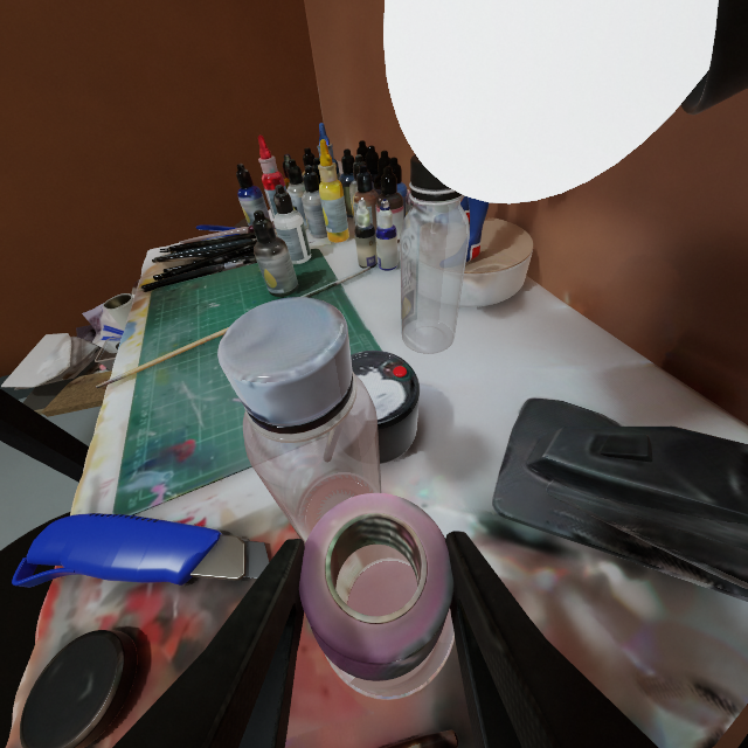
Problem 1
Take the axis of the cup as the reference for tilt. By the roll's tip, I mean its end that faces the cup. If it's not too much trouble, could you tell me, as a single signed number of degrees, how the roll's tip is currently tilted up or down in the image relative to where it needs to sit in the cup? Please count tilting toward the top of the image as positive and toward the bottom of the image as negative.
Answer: -12°
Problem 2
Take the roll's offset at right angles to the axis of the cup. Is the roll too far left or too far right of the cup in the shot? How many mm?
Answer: Left, 0.9 mm
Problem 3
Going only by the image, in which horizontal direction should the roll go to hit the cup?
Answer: Rightward
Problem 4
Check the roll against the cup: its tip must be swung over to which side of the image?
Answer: Right
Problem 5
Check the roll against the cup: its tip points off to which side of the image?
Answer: Left
